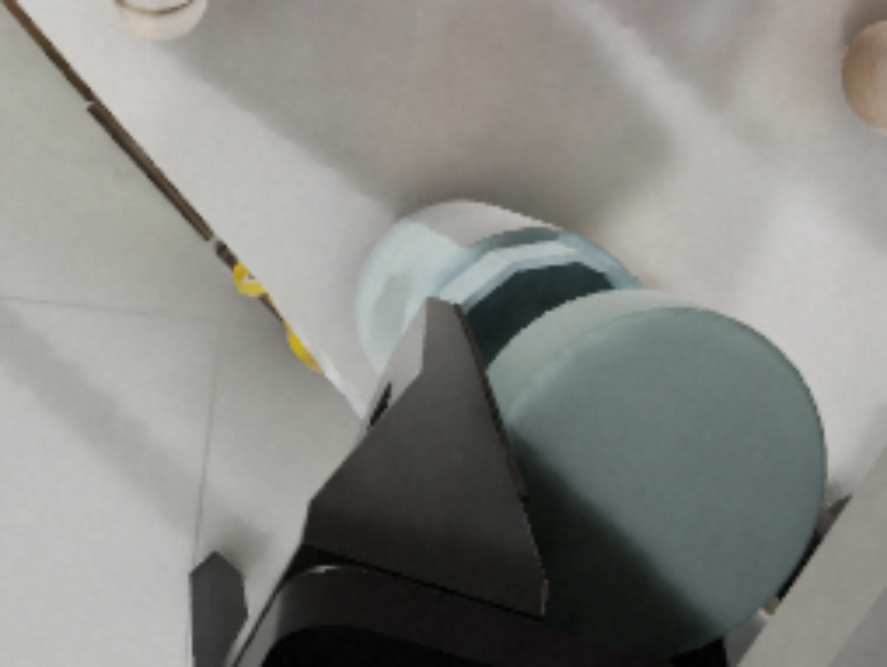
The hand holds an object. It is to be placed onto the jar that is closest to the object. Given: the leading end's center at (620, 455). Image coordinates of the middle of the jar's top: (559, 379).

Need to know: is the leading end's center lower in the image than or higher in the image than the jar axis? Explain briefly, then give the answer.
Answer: Leading end at (620, 455), jar at (559, 379)
Gap along the axis ≈ 23.2 mm
Pushed straight on, it lands at (564, 410)
Its miss has a component of 31.0 px toward the bottom of the picture
Scale that way ≈ 6.91 px/mm
Offset = 31.0 / 6.91 = 4.5 mm
=> lower
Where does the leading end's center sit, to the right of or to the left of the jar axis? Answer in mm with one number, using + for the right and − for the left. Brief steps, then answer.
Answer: Leading end at (620, 455), jar at (559, 379)
Gap along the axis ≈ 23.2 mm
Pushed straight on, it lands at (564, 410)
Its miss has a component of 5.4 px to the right
Scale that way ≈ 6.84 px/mm
Offset = 5.4 / 6.84 = 0.8 mm
=> 0.8
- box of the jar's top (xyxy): [435, 254, 676, 500]
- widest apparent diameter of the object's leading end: 337 px
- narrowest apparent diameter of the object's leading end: 303 px
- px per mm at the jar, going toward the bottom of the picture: 7.0
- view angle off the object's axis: 26°
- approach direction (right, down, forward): [-0.34, -0.32, 0.89]
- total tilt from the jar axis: 0°
